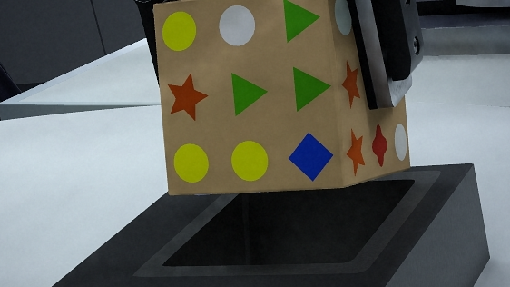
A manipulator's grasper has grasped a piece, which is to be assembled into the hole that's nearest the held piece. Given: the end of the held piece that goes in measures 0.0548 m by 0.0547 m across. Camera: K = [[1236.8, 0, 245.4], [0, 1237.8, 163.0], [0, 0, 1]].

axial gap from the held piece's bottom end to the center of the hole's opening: 10.7 mm
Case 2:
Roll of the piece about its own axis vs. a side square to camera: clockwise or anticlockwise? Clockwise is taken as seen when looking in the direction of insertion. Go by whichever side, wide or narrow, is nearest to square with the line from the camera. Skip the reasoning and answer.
clockwise
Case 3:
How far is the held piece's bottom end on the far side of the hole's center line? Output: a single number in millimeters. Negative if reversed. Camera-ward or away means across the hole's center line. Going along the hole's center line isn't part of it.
0.7
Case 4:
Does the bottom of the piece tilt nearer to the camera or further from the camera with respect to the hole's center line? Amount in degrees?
nearer, 14.8 degrees
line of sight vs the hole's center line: 69.3 degrees
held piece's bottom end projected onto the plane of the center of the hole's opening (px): (302, 218)
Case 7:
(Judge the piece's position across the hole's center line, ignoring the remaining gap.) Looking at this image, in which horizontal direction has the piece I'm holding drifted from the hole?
To the right.
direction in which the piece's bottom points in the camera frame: [0.10, 0.99, 0.05]
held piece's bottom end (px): (294, 184)
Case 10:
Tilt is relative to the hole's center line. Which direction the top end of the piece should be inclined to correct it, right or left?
It should be inclined to the left.
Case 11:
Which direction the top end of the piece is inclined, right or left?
It is inclined to the right.
